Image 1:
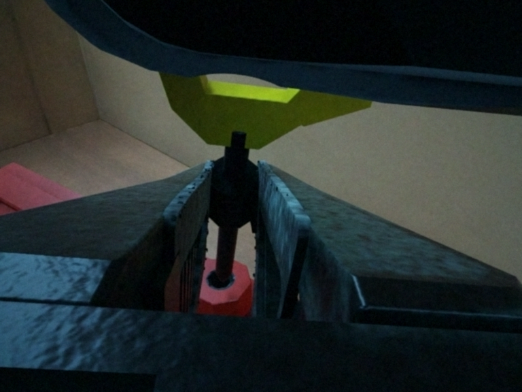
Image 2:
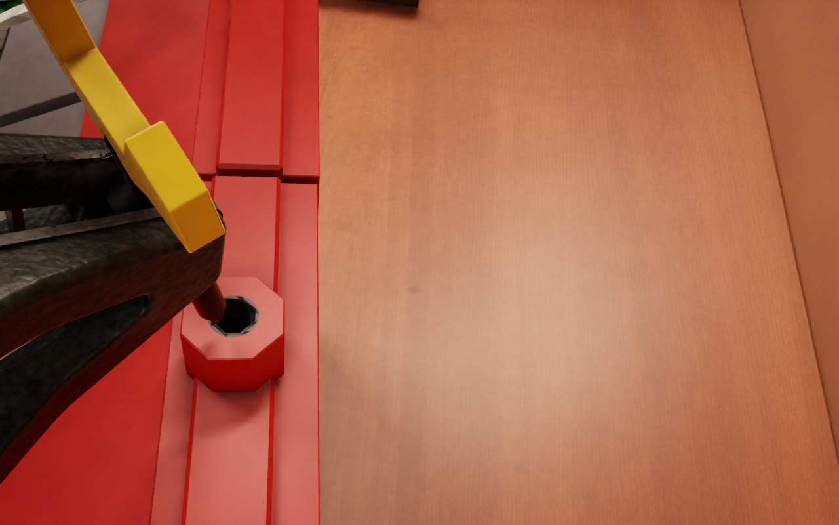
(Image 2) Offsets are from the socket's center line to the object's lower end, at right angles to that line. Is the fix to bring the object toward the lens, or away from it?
Away from the lens, 3.3 mm.

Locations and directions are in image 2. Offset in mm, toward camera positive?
3.3 mm

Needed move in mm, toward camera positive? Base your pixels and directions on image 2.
-3.3 mm

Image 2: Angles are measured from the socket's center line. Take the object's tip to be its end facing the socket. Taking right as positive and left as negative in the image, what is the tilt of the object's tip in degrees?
8°

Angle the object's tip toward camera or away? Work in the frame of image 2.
toward

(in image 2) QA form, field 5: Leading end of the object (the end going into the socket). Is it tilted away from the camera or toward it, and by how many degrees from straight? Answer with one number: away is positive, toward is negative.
11°

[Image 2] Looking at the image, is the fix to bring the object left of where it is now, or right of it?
The fix is to bring it right.
